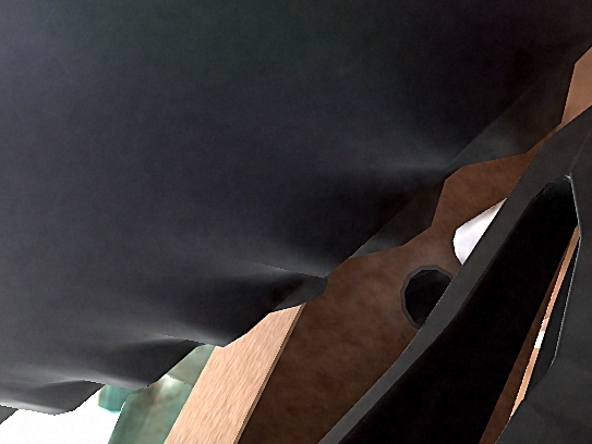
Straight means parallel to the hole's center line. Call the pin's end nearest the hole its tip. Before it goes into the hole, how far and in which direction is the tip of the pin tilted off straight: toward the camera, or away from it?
14° toward the camera
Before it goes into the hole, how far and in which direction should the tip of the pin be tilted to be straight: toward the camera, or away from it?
14° away from the camera
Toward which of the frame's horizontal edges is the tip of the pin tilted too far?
Toward the bottom edge
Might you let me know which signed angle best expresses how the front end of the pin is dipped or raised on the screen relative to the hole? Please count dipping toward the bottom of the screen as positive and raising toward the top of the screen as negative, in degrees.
+5°
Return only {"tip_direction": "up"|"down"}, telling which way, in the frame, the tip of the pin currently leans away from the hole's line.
{"tip_direction": "down"}
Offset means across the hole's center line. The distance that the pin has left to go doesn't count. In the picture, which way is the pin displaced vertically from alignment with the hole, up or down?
Up
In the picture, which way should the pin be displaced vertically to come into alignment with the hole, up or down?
Down
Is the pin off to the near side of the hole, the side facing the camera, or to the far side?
far
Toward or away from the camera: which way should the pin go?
Toward the camera
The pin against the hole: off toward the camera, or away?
away
